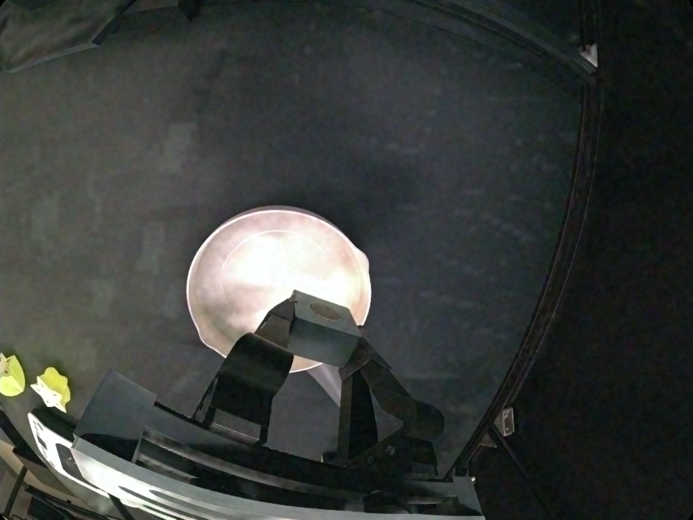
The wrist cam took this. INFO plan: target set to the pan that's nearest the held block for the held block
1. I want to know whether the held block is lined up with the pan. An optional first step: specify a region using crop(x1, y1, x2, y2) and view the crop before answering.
crop(120, 40, 490, 410)
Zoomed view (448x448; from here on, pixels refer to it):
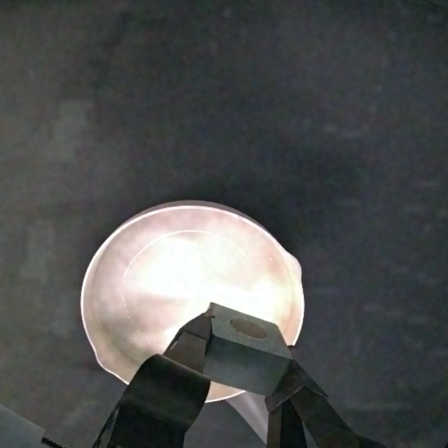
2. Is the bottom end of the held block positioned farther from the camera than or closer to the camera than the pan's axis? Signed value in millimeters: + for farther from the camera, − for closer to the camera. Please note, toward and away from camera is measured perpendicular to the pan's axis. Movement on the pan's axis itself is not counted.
8.2
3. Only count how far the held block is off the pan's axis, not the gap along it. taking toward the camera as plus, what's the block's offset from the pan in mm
-8.2 mm
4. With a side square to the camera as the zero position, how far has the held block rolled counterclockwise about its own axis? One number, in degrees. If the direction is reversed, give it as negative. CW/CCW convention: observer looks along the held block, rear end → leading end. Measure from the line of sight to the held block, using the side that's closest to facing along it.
-33
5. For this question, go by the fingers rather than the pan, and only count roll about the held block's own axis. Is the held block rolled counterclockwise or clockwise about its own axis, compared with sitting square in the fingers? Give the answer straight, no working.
Counterclockwise
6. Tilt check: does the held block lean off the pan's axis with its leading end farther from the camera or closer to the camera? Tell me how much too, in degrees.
6° farther
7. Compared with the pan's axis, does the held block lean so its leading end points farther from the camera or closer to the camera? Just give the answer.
Farther
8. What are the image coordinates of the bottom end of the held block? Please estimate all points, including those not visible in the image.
[236, 330]
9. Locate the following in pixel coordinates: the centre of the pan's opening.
[190, 316]
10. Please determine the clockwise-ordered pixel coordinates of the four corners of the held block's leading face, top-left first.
[210, 301], [276, 324], [260, 357], [195, 336]
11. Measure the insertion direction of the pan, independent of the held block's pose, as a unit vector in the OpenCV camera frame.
[-0.20, -0.37, 0.91]
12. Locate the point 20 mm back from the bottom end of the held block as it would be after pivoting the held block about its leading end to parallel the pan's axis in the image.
[241, 353]
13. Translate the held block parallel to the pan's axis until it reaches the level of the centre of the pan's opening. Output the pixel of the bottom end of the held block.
[235, 326]
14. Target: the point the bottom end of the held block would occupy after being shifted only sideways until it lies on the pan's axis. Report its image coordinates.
[190, 321]
